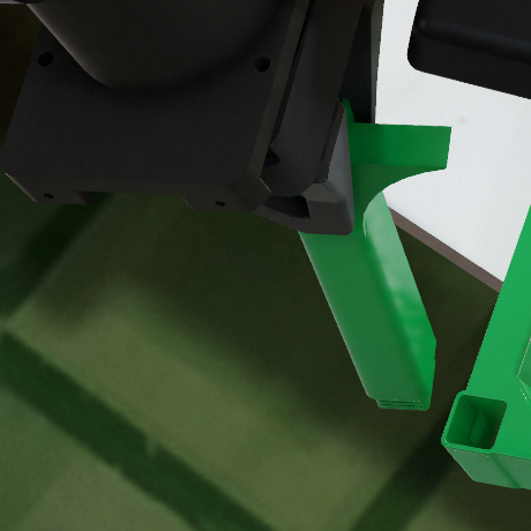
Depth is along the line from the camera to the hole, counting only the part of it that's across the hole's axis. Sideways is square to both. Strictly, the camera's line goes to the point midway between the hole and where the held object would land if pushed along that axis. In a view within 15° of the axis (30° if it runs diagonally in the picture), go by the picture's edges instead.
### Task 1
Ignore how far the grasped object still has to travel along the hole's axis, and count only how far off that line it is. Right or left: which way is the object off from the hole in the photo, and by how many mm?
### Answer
Left, 9.2 mm
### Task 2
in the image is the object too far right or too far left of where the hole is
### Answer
too far left
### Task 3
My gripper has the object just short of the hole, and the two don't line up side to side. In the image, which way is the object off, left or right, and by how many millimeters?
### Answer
Left, 9.2 mm
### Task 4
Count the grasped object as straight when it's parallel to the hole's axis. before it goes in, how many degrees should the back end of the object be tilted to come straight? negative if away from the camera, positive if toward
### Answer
-10°
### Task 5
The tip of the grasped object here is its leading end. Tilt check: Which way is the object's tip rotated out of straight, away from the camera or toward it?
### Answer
The tip is rotated 10° away from the camera.
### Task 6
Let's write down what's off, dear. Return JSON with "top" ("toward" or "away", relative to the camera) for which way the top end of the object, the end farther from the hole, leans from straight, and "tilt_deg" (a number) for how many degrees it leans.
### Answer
{"top": "toward", "tilt_deg": 10}
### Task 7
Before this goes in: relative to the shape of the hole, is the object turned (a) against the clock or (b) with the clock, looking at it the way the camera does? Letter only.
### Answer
a
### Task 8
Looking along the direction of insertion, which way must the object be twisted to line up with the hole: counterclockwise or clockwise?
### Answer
clockwise
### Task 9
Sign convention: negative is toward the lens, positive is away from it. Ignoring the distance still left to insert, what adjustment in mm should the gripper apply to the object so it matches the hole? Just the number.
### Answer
-6.7
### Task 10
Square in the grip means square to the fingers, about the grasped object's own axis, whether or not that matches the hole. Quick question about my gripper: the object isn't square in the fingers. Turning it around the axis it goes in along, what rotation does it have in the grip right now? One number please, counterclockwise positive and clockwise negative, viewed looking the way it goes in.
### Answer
7°
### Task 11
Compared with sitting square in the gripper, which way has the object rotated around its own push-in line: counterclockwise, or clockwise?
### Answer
It has rotated counterclockwise, by 7 degrees.
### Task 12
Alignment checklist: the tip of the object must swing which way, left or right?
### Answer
right
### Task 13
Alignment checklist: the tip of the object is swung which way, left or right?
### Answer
left
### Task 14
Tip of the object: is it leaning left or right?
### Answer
Left.
